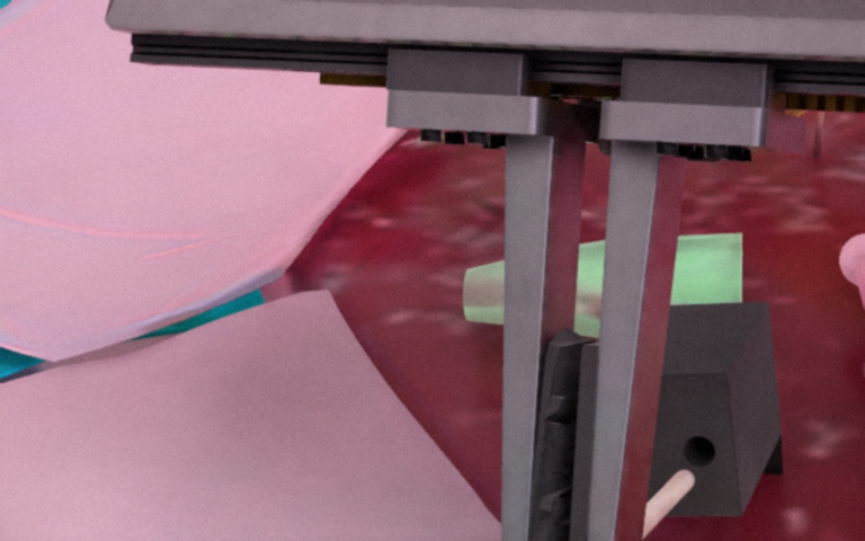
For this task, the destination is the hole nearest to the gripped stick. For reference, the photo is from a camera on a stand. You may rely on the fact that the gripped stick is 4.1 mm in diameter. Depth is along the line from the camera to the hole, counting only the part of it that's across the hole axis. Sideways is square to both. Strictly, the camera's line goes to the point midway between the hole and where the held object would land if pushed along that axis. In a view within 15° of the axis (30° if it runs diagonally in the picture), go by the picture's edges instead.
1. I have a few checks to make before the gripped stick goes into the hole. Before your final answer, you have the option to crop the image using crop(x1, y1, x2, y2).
crop(610, 360, 790, 540)
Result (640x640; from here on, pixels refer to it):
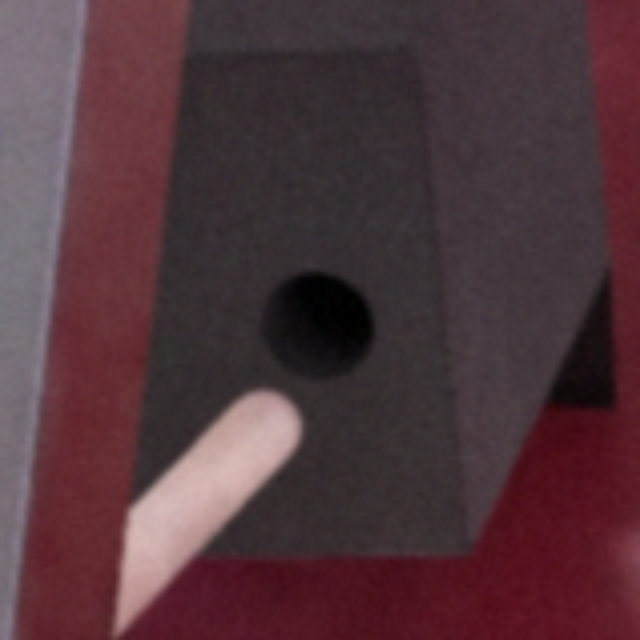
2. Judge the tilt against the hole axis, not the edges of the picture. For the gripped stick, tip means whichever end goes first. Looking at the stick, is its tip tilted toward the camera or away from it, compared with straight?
away
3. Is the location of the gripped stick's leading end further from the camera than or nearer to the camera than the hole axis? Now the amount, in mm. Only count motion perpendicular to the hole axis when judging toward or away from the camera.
0 mm
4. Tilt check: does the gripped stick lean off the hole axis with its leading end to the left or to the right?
right
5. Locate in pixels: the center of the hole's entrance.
(317, 326)
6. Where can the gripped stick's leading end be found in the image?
(267, 424)
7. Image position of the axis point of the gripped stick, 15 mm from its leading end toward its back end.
(202, 490)
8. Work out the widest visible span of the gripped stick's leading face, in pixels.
74
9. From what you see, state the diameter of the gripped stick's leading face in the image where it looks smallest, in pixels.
68
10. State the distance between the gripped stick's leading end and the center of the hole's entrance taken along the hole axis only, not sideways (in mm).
15
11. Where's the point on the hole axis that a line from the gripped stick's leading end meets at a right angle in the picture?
(264, 420)
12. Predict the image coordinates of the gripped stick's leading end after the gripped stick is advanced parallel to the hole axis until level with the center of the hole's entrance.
(319, 331)
